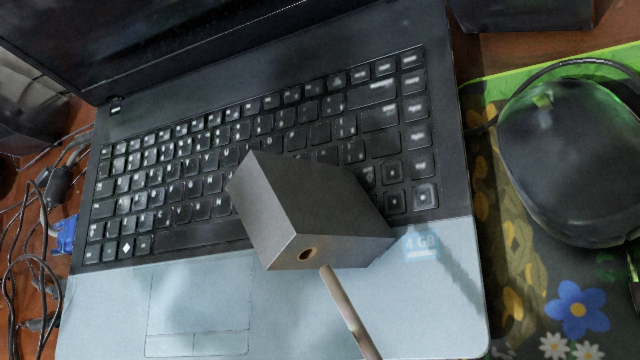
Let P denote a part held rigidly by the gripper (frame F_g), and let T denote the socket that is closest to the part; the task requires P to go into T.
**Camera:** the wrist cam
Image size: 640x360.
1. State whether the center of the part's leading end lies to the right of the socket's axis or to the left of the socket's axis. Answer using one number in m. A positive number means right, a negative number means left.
0.0041
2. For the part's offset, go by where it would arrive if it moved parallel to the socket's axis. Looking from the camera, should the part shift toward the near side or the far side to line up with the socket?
Far side
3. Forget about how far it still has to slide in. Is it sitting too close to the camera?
Yes
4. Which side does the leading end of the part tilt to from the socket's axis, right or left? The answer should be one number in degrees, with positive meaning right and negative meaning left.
1
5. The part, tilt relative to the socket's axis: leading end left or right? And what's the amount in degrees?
Right, 1 deg
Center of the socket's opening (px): (307, 254)
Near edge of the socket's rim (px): (305, 250)
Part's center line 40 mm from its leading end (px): (365, 343)
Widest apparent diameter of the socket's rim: 18 px
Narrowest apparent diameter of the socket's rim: 8 px
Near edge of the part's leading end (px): (322, 264)
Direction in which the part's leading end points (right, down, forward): [-0.43, -0.70, 0.56]
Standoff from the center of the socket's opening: 0.0114 m
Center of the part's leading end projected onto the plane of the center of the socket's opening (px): (313, 248)
